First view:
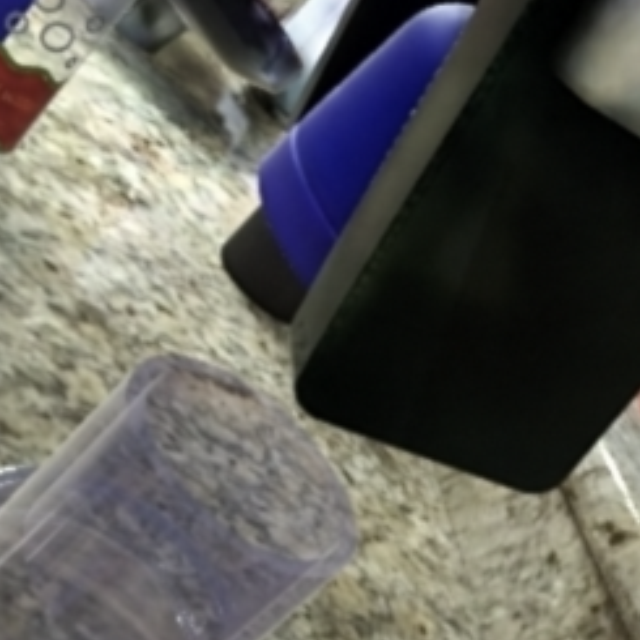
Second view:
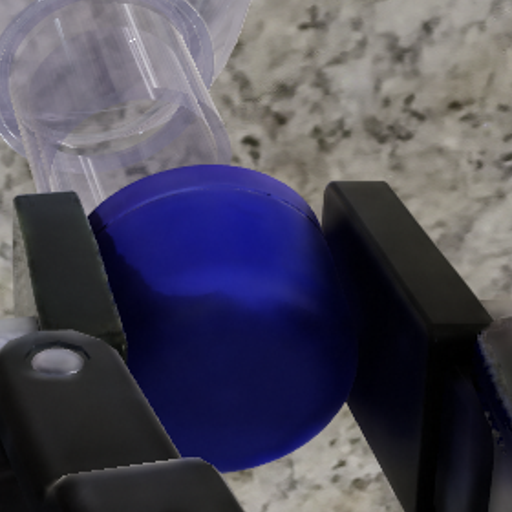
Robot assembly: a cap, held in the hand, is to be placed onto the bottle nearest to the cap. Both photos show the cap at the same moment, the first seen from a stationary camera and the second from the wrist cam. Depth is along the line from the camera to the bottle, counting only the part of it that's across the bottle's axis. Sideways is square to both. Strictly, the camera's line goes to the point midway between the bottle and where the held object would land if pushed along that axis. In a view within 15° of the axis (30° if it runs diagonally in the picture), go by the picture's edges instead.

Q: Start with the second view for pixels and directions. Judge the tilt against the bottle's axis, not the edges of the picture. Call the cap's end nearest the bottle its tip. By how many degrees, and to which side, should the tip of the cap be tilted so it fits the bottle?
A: 4° to the left
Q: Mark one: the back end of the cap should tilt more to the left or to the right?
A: right
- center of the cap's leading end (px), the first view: (397, 297)
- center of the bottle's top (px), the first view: (251, 461)
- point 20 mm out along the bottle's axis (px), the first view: (407, 310)
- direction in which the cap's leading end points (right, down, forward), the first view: [-0.75, 0.58, 0.32]
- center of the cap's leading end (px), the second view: (192, 266)
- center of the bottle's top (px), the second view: (134, 169)
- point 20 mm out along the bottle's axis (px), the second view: (173, 273)
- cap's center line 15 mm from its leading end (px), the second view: (218, 360)
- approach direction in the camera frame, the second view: [-0.13, -0.55, 0.82]
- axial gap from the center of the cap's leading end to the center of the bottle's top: 19.6 mm
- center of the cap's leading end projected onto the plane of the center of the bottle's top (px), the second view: (152, 165)
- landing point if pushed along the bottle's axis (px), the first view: (246, 443)
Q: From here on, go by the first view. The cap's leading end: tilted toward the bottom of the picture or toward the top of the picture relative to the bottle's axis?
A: up
